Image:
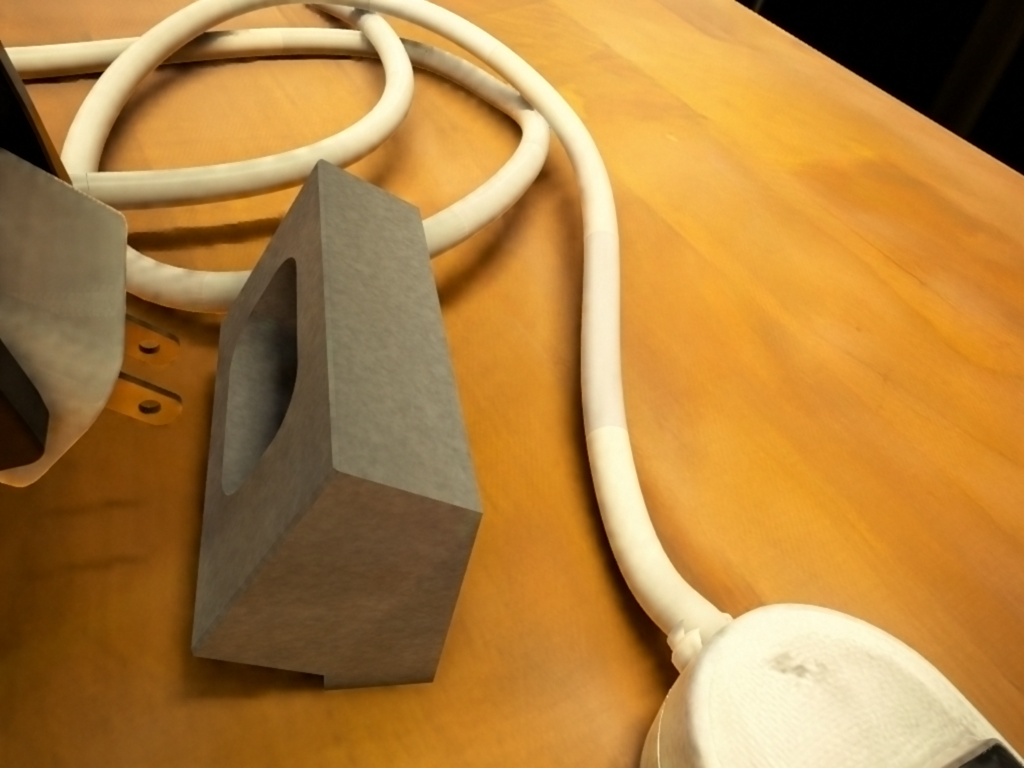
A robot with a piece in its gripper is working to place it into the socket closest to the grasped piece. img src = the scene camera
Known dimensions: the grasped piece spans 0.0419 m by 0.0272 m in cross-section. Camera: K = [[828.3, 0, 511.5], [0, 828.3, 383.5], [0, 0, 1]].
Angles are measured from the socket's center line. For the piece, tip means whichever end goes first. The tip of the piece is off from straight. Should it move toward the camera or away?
toward
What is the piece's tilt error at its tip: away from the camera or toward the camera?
The tip is off by 14° away from the camera.
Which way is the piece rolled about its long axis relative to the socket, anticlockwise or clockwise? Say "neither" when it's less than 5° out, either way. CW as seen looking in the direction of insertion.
neither
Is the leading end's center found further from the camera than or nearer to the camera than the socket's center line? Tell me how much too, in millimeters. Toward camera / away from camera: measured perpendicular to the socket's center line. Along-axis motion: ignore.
Nearer, 4.8 mm
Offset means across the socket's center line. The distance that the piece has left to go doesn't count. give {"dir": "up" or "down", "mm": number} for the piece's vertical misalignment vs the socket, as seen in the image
{"dir": "down", "mm": 6.4}
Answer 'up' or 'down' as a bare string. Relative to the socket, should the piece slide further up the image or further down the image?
up
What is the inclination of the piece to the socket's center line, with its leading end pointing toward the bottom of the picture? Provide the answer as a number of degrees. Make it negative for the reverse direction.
5
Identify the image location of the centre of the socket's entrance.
x=259, y=369
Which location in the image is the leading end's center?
x=175, y=383
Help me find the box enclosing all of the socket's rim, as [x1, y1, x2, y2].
[221, 257, 297, 493]
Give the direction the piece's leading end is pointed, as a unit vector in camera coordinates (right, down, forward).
[0.62, 0.37, 0.70]
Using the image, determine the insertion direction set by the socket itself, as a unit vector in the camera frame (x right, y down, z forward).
[0.79, 0.32, 0.52]
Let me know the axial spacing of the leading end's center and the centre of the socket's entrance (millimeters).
12.9 mm
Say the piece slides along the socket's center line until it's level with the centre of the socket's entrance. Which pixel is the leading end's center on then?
x=254, y=408
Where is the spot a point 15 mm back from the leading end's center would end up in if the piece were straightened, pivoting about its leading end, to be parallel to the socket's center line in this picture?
x=72, y=350
